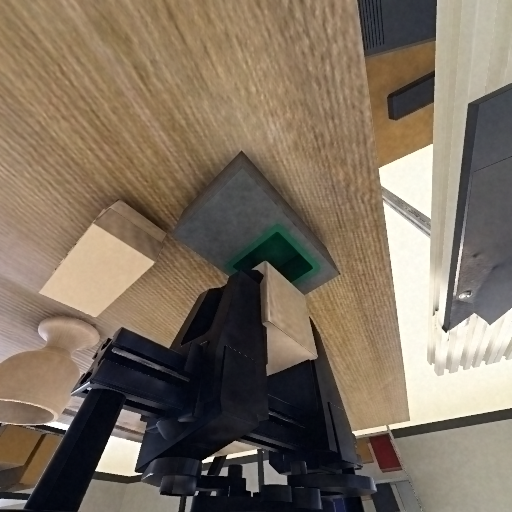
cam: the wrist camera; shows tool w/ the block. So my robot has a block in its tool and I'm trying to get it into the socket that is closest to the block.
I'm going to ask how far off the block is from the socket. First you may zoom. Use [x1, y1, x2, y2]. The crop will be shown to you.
[210, 150, 390, 330]
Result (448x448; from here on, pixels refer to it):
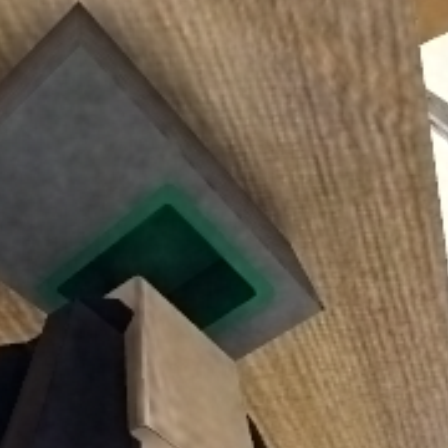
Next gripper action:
Tilt the block's rear end 4° right, pivoting on its leading end. Shift the block 7.3 mm right and 2.7 mm toward the camera. Then slide it straight in.
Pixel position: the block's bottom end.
x=130, y=356
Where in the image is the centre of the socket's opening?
x=158, y=291
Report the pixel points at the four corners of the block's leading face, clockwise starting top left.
x=21, y=350, x=138, y=272, x=237, y=363, x=124, y=422
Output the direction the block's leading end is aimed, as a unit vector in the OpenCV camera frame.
[0.01, -0.61, 0.79]
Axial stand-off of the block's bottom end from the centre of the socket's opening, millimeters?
14.8 mm
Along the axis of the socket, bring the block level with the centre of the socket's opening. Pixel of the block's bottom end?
x=125, y=305
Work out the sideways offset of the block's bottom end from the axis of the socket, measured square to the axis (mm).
7.8
